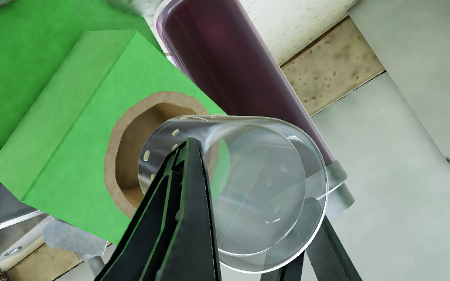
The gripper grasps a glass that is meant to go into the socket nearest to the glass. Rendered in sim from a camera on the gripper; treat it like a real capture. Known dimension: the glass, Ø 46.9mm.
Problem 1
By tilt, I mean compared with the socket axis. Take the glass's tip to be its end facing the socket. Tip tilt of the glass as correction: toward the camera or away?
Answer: As correction, the tip should be tilted 14° toward the camera.
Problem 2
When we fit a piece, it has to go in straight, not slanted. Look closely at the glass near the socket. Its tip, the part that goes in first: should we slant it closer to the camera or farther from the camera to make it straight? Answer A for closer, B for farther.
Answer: A
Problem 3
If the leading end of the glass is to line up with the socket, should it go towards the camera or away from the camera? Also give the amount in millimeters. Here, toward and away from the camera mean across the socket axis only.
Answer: 0 mm
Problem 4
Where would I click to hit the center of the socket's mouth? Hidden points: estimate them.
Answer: (167, 158)
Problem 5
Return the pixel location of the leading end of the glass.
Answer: (187, 166)
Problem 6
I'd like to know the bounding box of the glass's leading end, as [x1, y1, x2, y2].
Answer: [137, 115, 231, 216]
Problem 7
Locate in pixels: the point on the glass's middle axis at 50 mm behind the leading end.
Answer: (249, 190)
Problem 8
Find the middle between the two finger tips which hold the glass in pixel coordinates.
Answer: (246, 181)
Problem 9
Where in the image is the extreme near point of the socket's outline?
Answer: (119, 140)
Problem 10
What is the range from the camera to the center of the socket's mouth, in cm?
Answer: 18.8 cm
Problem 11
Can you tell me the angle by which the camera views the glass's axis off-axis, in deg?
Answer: 25°
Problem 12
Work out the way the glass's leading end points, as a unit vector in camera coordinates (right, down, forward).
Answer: [-0.47, -0.10, 0.88]
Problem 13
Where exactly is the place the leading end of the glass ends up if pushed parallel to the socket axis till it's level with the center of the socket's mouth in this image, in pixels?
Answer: (167, 158)
